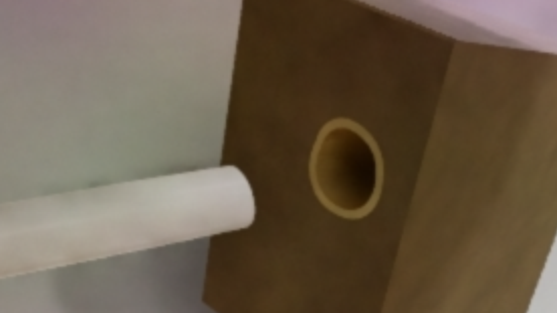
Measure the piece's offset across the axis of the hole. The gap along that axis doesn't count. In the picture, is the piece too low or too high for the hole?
It's too low in the picture.
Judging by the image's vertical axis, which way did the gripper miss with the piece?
Down
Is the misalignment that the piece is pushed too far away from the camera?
Yes
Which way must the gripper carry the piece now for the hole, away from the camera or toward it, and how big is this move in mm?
Toward the camera, 2.9 mm.
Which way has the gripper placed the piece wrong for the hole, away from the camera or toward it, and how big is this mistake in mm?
Away from the camera, 2.9 mm.
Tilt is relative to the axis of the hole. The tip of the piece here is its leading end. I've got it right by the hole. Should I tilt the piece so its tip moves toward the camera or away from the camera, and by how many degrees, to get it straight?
Tip away from the camera, 6.8°
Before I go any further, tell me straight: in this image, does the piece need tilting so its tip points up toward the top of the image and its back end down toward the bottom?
No
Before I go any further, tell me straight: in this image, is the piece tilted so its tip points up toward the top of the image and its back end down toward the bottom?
Yes
